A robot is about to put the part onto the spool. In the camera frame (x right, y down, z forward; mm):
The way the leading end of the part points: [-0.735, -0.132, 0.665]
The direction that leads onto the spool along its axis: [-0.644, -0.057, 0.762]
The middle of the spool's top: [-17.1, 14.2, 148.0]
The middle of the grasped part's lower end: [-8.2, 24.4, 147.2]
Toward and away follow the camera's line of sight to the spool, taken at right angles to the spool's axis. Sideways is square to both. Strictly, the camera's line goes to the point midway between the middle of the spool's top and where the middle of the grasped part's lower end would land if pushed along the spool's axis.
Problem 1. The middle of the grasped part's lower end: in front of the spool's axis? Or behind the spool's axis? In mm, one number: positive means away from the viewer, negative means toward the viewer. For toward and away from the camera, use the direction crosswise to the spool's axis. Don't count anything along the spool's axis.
8.9
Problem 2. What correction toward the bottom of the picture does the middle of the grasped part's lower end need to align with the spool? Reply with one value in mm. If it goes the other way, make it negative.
-7.5
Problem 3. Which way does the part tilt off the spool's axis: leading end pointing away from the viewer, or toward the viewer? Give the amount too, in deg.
Toward, 9°
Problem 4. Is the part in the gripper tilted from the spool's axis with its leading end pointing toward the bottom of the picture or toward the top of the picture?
Up
